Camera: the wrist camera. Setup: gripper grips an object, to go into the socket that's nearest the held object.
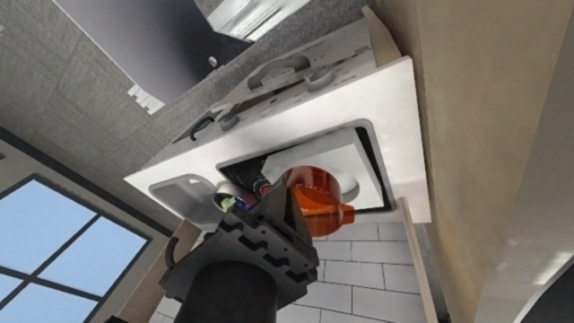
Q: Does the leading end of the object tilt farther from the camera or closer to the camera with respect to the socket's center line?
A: Farther

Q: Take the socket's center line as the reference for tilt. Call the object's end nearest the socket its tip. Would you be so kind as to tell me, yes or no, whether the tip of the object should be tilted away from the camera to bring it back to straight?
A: No

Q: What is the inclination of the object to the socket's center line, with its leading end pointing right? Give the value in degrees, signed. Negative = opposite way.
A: -2.3

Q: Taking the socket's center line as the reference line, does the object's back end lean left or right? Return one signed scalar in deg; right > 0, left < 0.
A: 2.3

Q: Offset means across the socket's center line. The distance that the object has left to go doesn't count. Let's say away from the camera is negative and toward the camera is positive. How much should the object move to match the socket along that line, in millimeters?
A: -15.1 mm

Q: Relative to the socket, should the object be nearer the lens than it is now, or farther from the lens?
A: Farther

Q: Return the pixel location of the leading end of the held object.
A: (308, 189)

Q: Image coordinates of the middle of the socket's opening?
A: (327, 188)

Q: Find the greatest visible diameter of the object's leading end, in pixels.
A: 63 px

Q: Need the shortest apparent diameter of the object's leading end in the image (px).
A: 45 px

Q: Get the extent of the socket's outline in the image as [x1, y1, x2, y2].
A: [298, 166, 359, 205]

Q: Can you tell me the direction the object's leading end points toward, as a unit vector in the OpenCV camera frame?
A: [0.20, -0.57, 0.79]

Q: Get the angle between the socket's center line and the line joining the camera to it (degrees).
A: 51.2°

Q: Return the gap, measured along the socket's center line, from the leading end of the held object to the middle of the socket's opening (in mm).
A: 20.1 mm

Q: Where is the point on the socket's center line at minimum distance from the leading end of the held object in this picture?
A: (326, 200)

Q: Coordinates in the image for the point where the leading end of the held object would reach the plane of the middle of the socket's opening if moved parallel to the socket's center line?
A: (310, 178)
